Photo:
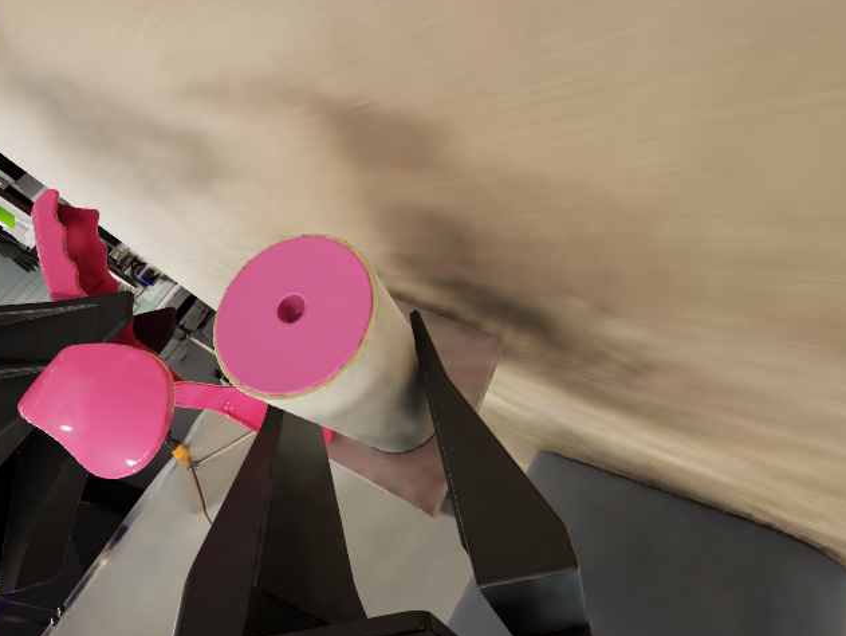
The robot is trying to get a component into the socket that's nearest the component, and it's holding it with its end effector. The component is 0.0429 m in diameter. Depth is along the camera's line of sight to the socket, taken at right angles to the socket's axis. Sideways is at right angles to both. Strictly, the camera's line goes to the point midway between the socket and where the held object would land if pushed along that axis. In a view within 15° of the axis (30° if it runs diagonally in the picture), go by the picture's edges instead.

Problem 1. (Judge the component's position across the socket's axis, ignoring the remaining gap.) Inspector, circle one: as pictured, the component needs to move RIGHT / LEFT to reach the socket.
Left

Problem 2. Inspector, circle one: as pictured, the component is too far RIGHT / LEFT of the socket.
Right

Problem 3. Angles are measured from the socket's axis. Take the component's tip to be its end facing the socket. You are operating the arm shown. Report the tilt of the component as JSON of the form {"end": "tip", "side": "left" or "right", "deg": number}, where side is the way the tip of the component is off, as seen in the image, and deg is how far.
{"end": "tip", "side": "right", "deg": 6.1}

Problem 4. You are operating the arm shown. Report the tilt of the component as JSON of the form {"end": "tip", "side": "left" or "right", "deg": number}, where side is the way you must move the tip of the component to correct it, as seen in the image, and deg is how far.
{"end": "tip", "side": "left", "deg": 6.1}

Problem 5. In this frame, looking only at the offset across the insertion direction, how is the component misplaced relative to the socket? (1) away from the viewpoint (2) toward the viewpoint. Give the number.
2

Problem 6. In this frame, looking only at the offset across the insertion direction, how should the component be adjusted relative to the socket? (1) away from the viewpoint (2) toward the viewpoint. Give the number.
1
